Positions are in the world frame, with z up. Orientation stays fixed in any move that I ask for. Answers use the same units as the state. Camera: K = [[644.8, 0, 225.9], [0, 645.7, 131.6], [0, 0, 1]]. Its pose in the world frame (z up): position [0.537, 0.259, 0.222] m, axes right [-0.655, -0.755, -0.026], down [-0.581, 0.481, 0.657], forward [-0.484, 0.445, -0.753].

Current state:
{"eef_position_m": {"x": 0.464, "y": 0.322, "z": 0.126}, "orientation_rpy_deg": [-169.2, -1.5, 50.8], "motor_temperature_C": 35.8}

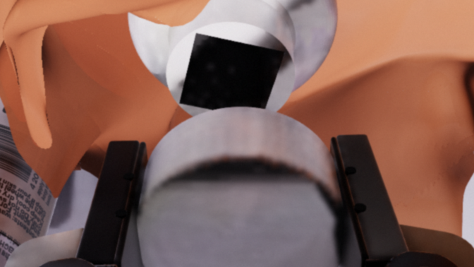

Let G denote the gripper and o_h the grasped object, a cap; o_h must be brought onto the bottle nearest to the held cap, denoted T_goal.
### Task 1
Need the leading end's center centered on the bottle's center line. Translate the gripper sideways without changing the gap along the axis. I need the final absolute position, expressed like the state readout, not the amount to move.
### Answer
{"x": 0.468, "y": 0.322, "z": 0.126}

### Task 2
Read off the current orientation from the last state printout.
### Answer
[-169.2, -1.5, 50.8]

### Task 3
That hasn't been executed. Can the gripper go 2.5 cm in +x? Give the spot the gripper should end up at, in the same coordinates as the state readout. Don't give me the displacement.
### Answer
{"x": 0.489, "y": 0.322, "z": 0.126}
